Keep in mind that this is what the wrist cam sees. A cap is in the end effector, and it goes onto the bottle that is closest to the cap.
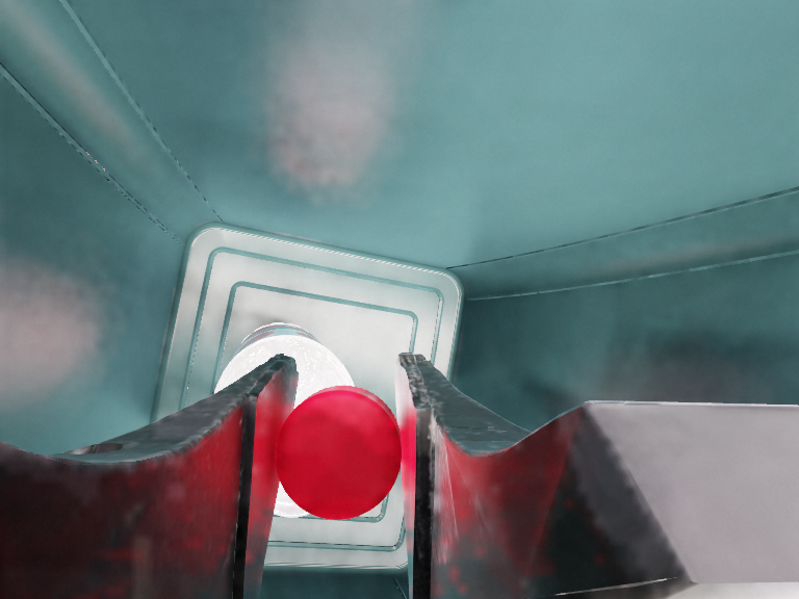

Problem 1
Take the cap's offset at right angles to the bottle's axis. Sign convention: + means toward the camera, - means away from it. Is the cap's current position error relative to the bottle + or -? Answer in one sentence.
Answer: The error is +.
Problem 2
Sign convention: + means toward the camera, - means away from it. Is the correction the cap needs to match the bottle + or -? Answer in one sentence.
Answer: The correction is -.
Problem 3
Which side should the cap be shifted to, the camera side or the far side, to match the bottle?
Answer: The far side, 7.8 mm.
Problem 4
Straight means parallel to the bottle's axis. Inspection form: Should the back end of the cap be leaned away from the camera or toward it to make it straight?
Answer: The back end should be leaned 10° away from the camera.
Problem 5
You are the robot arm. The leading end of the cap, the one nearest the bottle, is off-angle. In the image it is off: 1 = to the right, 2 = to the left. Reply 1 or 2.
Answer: 1
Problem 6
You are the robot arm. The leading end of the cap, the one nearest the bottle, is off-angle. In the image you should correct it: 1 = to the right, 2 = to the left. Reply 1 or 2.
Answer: 2
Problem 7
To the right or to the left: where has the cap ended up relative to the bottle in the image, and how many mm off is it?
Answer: To the right, 14.5 mm
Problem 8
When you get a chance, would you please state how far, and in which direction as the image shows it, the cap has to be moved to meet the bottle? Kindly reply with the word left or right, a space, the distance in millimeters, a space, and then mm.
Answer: left 14.5 mm
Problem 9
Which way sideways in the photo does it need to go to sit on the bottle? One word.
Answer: left
